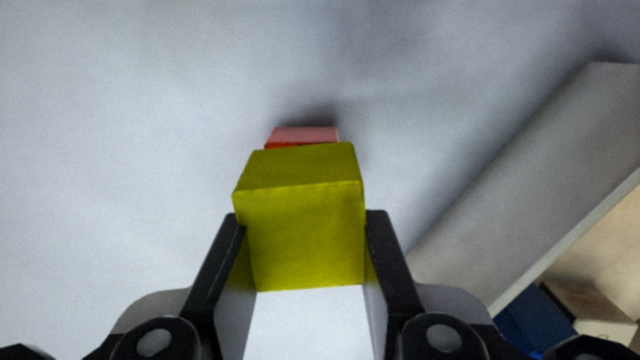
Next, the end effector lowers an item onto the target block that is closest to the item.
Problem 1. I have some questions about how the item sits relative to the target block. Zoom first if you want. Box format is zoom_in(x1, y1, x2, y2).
zoom_in(170, 60, 420, 310)
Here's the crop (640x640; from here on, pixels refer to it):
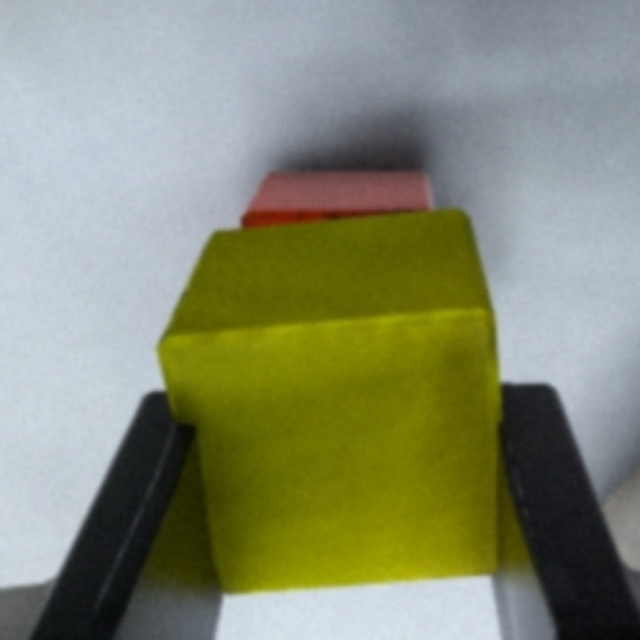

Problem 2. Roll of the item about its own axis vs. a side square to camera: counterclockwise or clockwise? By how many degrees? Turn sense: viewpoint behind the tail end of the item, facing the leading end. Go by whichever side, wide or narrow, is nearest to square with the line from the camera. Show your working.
Across its leading end, its midline runs from [229, 344] to [477, 321]
Square to the camera, that would run from [227, 324] to [477, 341]
So it's rolled about 10° counterclockwise
Answer: 10° counterclockwise

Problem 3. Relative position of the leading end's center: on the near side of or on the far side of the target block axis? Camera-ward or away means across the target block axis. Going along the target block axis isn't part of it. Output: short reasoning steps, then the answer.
Leading end at [352, 333], target block at [339, 304]
Gap along the axis ≈ 29.1 mm
Pushed straight on, it lands at [359, 259]
Its miss has a component of 46.9 px to the near side
Scale that way ≈ 6.22 px/mm
Offset = 46.9 / 6.22 = 7.5 mm
Answer: Near side

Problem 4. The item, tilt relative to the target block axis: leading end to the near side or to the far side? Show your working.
Leading end at [352, 333]
20 mm back along its center line: [346, 422]
If it were straight, that would be at [345, 408]
The difference has a component of 14.8 px to the far side
At about 8.83 px/mm, that's 14.8 / 8.83 = 1.7 mm
Its tail end leans asin(1.7 / 20) = 5° that way, so its leading end points to the near side
Answer: Near side

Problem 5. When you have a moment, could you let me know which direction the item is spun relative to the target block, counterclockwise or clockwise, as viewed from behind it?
Counterclockwise

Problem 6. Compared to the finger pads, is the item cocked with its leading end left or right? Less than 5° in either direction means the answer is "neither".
neither

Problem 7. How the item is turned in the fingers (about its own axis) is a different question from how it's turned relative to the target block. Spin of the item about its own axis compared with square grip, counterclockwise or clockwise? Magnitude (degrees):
4° counterclockwise

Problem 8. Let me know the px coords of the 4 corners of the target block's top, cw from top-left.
[237, 211], [437, 210], [434, 391], [248, 391]

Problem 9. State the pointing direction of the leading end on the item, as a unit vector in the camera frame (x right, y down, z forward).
[0.00, -0.43, 0.90]

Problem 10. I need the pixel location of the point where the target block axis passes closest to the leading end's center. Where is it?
[327, 386]

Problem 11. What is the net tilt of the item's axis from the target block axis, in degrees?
5
